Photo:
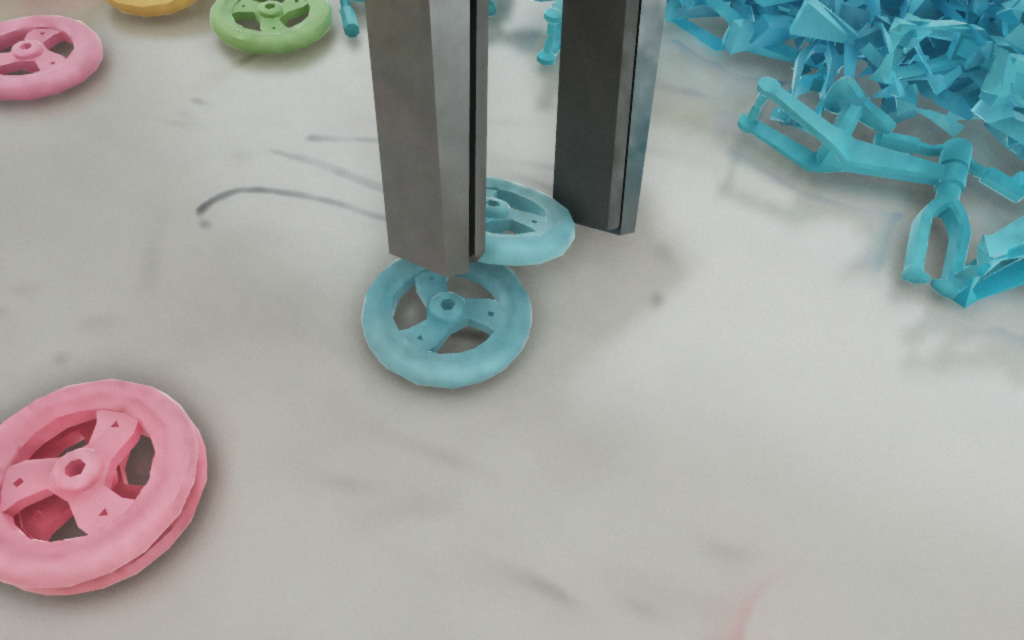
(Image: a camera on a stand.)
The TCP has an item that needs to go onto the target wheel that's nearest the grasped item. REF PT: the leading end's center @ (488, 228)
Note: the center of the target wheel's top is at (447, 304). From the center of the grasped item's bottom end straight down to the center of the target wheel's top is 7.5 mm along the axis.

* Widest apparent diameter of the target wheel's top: 167 px
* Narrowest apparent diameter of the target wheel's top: 132 px
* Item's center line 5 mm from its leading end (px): (493, 203)
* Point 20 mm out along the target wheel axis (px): (444, 225)
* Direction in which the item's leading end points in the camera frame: [-0.18, 0.83, 0.53]
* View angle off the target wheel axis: 37°
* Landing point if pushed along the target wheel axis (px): (487, 256)
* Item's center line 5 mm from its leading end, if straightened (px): (489, 208)
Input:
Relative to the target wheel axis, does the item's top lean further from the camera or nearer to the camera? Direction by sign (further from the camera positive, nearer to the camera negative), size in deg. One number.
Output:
21
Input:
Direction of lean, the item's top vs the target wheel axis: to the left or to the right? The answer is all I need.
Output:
Right
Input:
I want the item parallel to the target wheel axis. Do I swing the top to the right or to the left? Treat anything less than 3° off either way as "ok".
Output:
Left
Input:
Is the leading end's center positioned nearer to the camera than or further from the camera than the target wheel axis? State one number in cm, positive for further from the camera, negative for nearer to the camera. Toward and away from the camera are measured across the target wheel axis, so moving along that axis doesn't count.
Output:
1.2
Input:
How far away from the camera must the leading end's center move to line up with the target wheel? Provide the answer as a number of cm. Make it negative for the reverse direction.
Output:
-1.2
